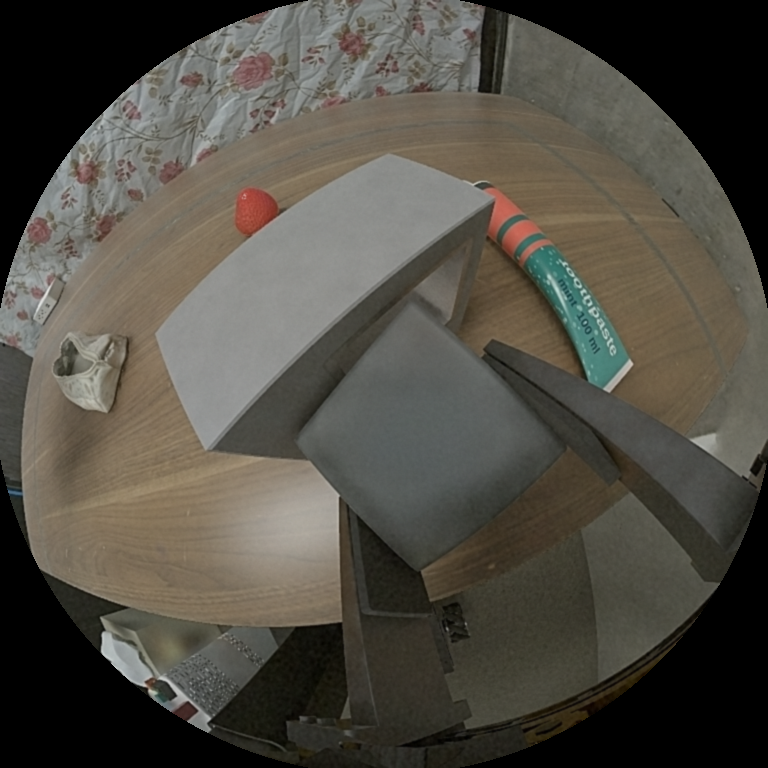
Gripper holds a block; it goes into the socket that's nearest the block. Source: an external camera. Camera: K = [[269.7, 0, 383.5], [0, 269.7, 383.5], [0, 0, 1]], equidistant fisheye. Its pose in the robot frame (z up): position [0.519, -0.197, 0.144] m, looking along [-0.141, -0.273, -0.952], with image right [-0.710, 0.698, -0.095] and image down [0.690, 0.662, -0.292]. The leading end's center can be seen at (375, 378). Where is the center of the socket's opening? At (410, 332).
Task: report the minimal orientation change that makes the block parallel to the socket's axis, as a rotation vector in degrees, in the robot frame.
[1, 0, 1]
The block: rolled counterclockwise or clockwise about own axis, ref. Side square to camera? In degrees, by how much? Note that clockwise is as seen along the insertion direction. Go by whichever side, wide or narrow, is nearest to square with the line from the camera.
13° counterclockwise
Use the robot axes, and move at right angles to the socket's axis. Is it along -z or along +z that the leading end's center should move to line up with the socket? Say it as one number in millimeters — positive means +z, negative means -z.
+2.3
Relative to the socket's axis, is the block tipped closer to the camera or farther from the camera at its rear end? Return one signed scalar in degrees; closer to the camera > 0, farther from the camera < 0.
-1
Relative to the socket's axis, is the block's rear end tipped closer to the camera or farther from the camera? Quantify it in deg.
1° farther
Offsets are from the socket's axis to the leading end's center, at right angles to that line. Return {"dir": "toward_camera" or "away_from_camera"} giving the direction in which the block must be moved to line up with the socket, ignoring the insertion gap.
{"dir": "away_from_camera"}
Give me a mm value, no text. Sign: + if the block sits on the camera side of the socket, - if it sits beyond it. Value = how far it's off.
3.0
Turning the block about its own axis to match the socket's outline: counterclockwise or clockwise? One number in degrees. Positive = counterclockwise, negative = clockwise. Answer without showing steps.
-20
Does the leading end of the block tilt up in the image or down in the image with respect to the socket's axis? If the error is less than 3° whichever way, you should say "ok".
ok
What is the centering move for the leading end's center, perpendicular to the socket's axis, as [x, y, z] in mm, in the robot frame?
[-20.9, 0.0, 2.3]
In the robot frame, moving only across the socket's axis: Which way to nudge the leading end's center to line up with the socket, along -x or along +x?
-x
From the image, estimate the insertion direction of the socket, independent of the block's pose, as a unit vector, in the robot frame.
[0.00, -1.00, 0.00]
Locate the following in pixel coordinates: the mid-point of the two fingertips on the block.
(436, 447)
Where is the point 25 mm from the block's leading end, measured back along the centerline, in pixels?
(425, 428)
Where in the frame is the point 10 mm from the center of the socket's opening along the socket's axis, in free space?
(430, 349)
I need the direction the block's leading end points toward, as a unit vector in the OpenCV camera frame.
[-0.69, -0.68, 0.25]
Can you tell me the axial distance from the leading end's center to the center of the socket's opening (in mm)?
2.7
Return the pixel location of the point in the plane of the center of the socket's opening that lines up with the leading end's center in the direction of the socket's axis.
(370, 373)
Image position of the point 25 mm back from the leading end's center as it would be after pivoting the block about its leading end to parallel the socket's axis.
(426, 427)
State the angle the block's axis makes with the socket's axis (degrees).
2
